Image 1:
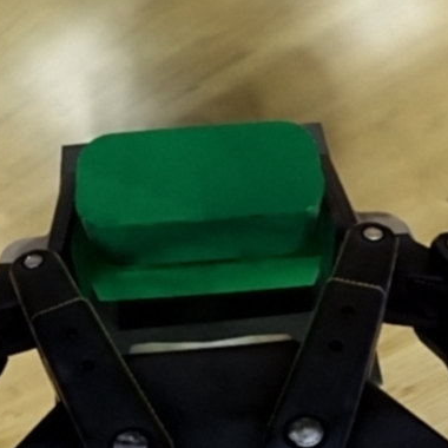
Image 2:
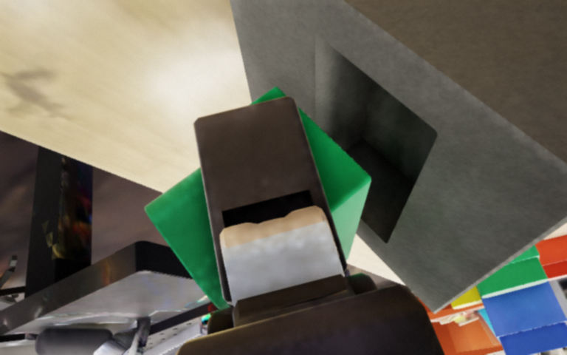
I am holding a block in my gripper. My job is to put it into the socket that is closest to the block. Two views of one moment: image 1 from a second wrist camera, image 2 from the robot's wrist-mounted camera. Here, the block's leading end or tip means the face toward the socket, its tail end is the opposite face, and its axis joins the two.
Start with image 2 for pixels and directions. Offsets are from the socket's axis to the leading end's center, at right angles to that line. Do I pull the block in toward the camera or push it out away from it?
Pull it in toward the camera, 3.1 mm.
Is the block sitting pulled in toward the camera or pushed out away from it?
Pushed out away from the camera, 3.1 mm.
